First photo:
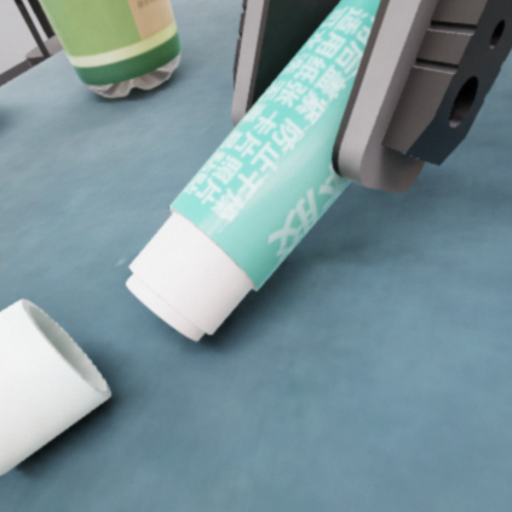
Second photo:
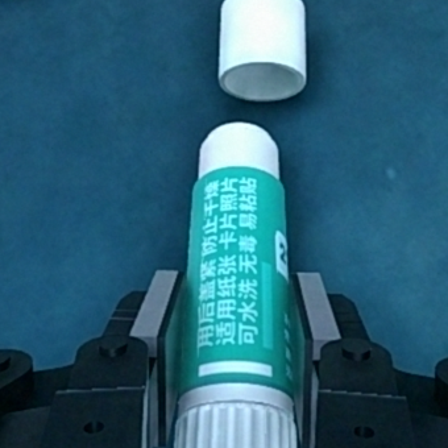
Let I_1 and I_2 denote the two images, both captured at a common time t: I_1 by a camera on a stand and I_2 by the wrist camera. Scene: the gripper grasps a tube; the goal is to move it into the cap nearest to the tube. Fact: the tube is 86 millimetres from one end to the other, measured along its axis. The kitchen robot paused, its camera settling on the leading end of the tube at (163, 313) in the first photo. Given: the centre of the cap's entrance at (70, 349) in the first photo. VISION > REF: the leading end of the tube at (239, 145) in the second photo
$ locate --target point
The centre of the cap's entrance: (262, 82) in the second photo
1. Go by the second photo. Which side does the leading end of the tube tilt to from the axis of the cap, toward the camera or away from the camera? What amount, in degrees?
19° away
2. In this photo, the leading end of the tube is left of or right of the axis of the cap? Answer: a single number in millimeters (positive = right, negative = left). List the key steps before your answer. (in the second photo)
Leading end at (239, 145), cap at (262, 82)
Gap along the axis ≈ 19.4 mm
Pushed straight in, it lands at (240, 83)
Its miss has a component of 21.5 px left
Scale that way ≈ 3.45 px/mm
Offset = 21.5 / 3.45 = 6.2 mm
So: -6.2
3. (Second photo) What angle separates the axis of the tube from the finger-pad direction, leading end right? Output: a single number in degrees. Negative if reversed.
0
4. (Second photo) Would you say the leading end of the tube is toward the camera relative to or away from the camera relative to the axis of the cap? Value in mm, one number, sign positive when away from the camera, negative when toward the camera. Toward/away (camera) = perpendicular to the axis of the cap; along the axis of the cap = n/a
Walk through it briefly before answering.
The second photo: leading end at (239, 145), cap at (262, 82)
The first photo: leading end at (163, 313), cap at (70, 349)
Let g be the gap along the axis, d the offset away from the second photo's camera, and s the offset to the right in the second photo
s ≈ -6.2 mm
In the second photo it looks 17.4 mm out along the axis: 0.89 g + 0.46 d + 0.01 s = 17.4
In the first photo it looks 4.1 mm across the axis (down is positive): 0.79 d - 0.62 s = 4.1
Solving: g = 19.5 mm, d = 0.3 mm
So: 0.3
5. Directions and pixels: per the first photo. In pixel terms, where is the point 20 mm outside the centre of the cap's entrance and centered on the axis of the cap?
(151, 296)
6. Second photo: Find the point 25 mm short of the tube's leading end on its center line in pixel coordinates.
(238, 219)
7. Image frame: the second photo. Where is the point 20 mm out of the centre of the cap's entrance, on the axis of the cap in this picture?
(261, 146)
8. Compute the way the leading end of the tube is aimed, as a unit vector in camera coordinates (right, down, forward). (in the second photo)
[0.01, -0.76, 0.65]
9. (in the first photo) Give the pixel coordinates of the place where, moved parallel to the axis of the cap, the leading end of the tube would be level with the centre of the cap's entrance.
(82, 368)
